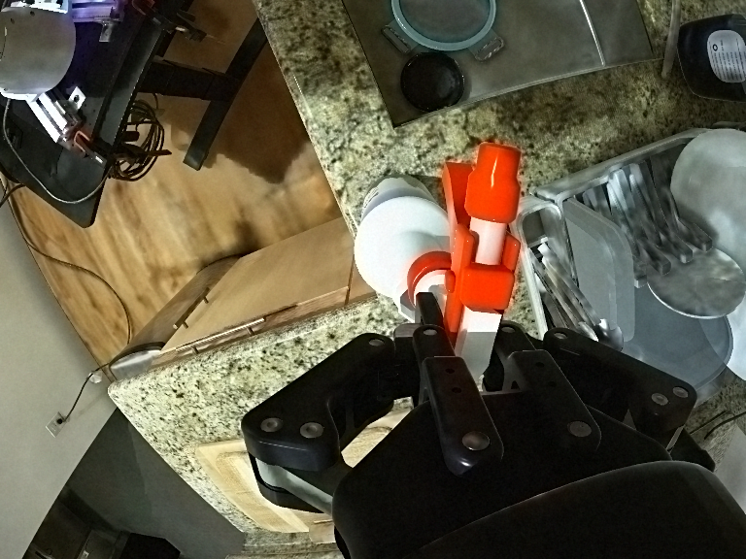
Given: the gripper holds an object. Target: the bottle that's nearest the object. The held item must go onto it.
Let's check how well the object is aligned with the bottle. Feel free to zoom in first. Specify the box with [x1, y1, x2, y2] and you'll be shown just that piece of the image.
[320, 150, 530, 360]
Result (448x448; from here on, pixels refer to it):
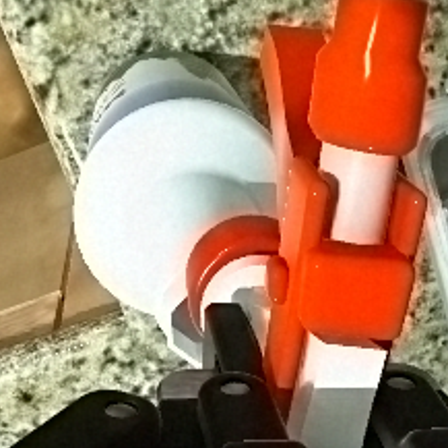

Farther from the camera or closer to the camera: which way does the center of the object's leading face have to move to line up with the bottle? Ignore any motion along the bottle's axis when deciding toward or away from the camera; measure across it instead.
Farther

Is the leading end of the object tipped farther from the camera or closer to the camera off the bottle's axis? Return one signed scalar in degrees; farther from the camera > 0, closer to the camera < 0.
-1

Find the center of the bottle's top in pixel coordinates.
(214, 325)

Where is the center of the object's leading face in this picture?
(249, 275)

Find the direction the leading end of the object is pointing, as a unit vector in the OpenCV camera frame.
[0.01, -0.42, 0.91]

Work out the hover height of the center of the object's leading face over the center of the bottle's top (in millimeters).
5.1 mm

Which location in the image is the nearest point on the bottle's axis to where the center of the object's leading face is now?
(216, 333)

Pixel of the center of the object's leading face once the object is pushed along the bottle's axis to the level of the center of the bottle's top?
(246, 267)
